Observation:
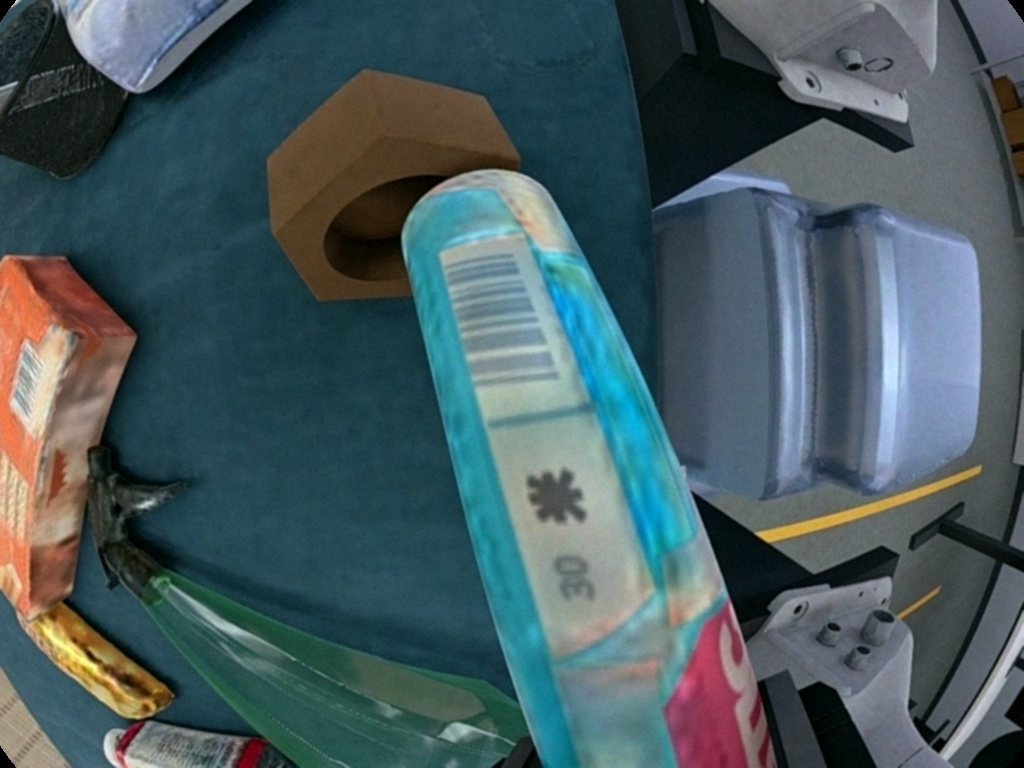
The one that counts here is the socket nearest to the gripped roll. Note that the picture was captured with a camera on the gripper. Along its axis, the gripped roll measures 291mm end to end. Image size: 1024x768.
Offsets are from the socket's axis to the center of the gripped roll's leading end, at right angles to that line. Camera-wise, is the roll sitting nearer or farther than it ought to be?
farther

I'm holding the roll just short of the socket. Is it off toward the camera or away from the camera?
It's off away from the camera.

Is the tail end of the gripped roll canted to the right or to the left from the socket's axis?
left

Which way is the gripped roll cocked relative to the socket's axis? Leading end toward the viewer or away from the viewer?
away

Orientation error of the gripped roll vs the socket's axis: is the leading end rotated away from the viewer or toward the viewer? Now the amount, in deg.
13° away
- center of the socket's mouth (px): (406, 234)
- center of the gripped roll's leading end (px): (479, 228)
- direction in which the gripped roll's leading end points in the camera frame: [-0.27, -0.85, 0.45]
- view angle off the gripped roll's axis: 43°
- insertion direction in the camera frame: [-0.36, -0.90, 0.24]
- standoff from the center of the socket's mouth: 6.2 mm
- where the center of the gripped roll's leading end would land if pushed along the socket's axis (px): (473, 212)
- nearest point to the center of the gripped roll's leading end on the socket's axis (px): (411, 250)
